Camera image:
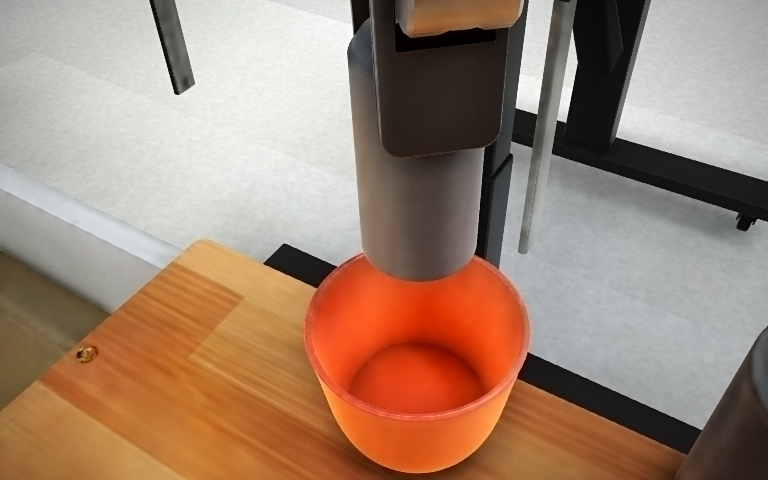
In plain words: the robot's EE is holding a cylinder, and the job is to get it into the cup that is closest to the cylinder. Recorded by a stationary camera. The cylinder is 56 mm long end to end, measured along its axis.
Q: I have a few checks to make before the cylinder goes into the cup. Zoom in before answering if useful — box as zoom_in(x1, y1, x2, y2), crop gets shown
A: zoom_in(200, 40, 640, 480)
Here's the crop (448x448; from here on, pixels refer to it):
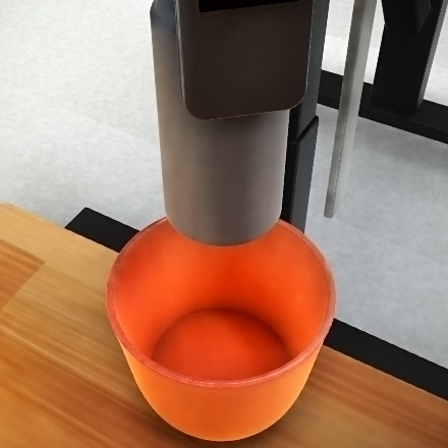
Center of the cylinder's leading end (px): [222, 205]
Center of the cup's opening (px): [220, 284]
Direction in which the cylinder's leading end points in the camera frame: [0.04, 0.72, 0.69]
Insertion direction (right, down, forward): [0.03, 0.71, 0.70]
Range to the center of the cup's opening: 17.0 cm
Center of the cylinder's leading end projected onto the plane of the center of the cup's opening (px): [222, 260]
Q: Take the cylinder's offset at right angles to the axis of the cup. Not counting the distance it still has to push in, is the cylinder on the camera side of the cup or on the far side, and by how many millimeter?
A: On the far side, 8.1 mm.
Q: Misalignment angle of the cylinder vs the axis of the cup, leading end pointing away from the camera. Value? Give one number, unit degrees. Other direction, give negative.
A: -1
